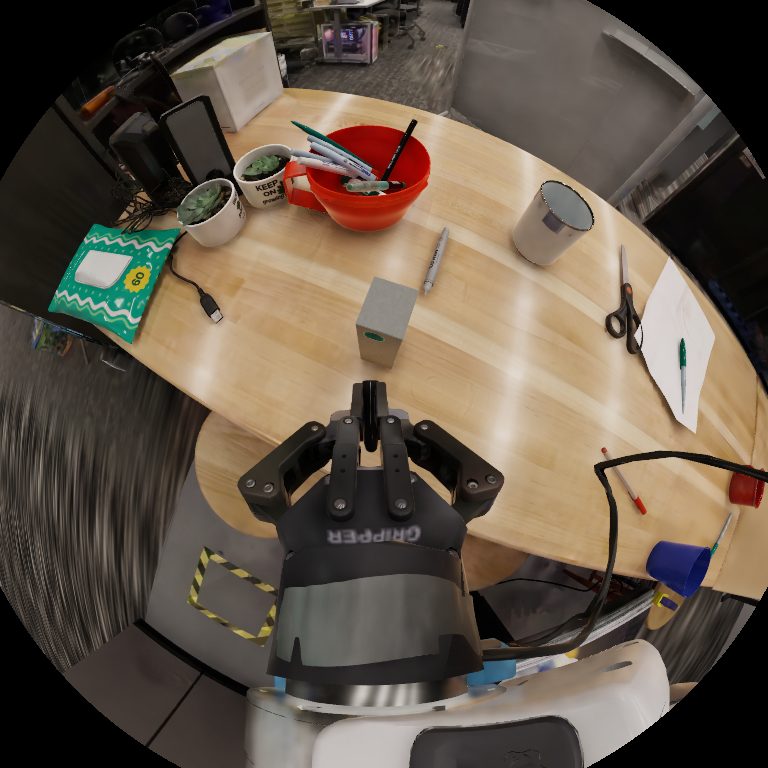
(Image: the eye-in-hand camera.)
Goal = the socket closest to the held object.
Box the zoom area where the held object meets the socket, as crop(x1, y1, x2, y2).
crop(290, 300, 440, 450)
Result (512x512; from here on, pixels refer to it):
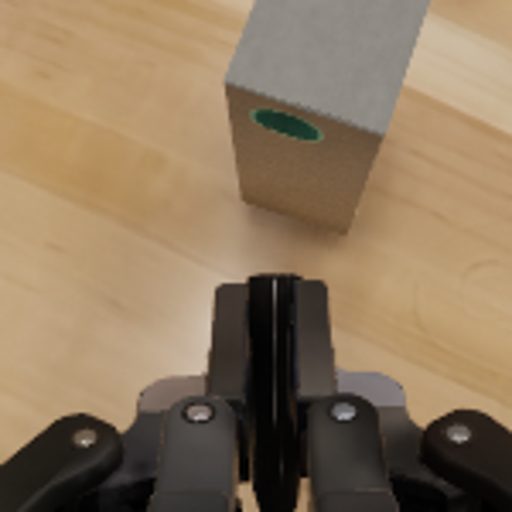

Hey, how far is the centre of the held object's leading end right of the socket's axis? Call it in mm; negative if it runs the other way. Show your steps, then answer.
Leading end at [273, 276], socket at [285, 125]
Gap along the axis ≈ 31.5 mm
Pushed straight in, it lands at [322, 138]
Its miss has a component of 39.3 px right
Scale that way ≈ 4.69 px/mm
Offset = 39.3 / 4.69 = 8.4 mm
Final answer: 8.4

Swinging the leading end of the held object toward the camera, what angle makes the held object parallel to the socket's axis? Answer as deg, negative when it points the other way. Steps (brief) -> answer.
If it were straight, the held object would be seen about 82° from end-on
It's seen about 84° from end-on
Its tail end leans 84 - 82 = 2° away from the camera, so its leading end points toward the camera
Final answer: -2

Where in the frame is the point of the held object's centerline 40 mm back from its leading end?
[276, 469]

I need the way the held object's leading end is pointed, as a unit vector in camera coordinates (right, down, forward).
[-0.02, -0.99, 0.10]

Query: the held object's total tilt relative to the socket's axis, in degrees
20 degrees
